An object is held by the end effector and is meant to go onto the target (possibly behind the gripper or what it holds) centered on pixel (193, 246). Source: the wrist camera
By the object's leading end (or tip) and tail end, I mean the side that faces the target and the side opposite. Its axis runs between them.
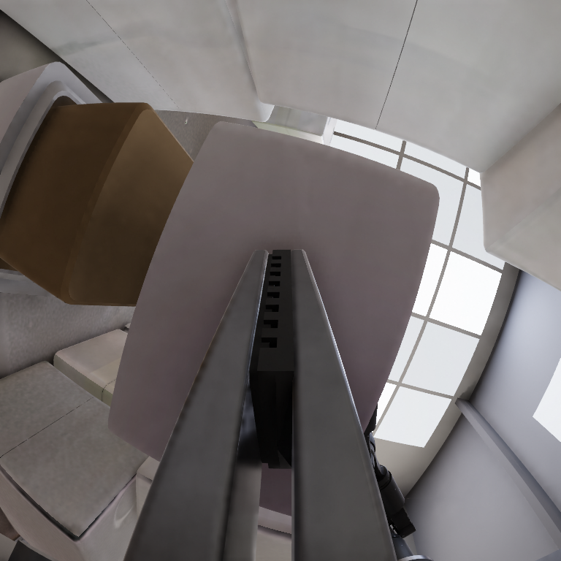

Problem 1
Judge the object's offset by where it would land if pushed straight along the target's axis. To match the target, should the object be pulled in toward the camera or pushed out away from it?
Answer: Pulled in
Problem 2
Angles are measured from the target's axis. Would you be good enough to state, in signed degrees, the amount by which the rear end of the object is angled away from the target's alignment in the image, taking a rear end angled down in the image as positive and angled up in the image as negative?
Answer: +1.5°
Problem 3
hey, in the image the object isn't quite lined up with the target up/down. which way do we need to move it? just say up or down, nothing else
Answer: up
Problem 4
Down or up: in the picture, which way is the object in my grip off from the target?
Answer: down
